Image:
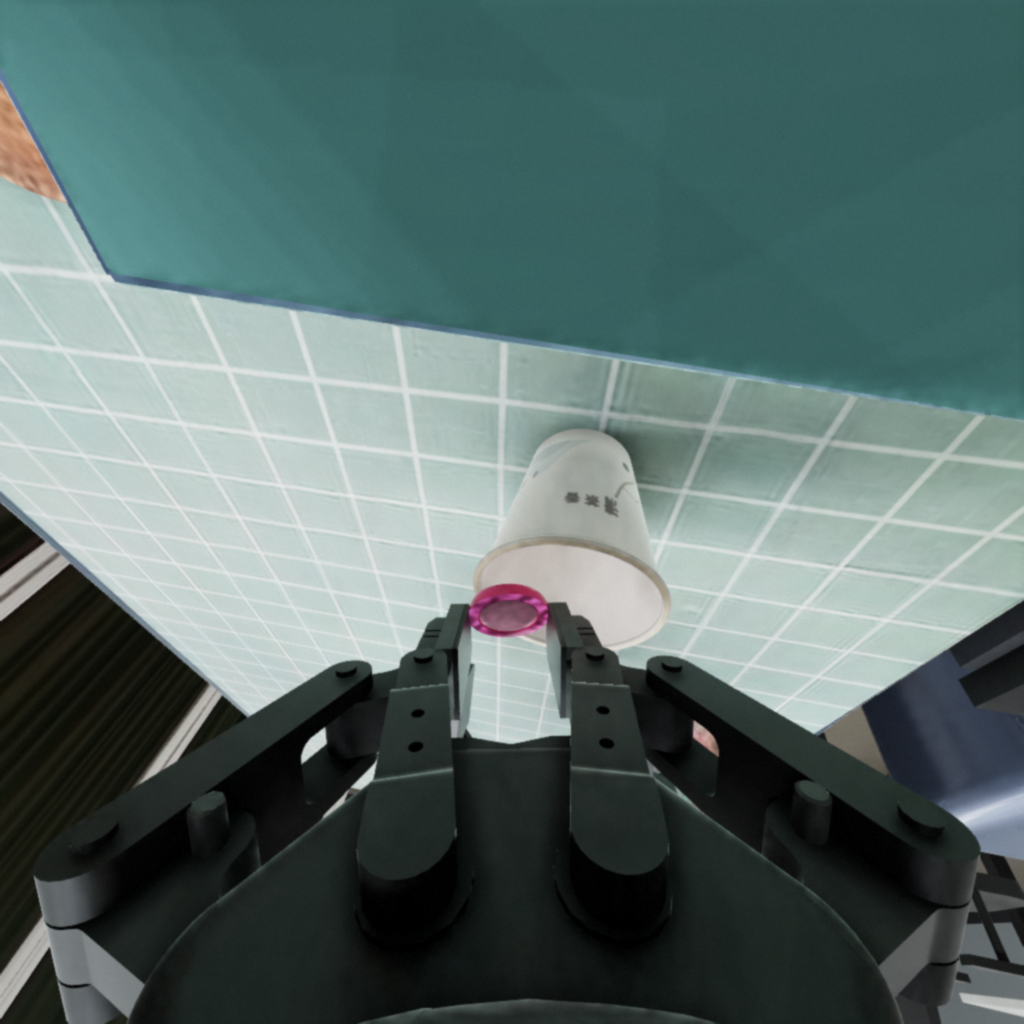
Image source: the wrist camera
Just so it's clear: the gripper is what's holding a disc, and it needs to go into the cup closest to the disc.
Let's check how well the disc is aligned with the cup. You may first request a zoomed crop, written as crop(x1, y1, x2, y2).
crop(310, 390, 800, 880)
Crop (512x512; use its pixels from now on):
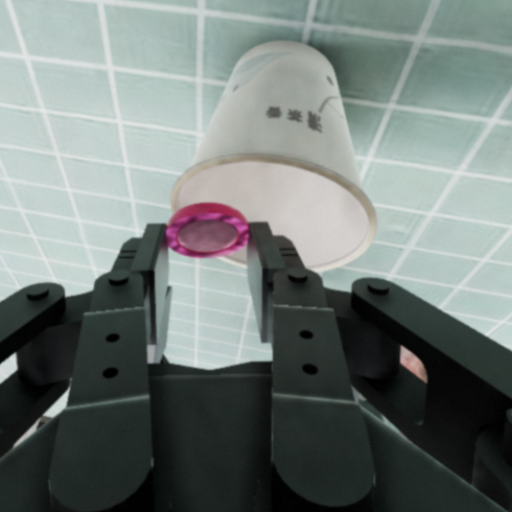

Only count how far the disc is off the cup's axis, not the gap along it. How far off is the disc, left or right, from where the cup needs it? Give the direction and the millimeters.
21.9 mm left

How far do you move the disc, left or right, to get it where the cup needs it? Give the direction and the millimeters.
21.9 mm right

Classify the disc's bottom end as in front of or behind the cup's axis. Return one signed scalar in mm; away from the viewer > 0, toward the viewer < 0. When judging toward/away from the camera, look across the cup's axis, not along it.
-1.9

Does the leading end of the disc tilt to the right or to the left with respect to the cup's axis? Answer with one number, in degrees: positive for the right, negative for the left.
-11
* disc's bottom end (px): (207, 222)
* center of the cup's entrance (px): (269, 223)
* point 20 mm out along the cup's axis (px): (264, 274)
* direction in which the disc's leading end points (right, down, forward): [-0.02, -0.70, 0.71]
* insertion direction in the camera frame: [0.18, -0.69, 0.71]
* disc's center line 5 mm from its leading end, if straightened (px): (204, 234)
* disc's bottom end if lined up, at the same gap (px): (268, 236)
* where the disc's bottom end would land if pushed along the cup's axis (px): (210, 209)
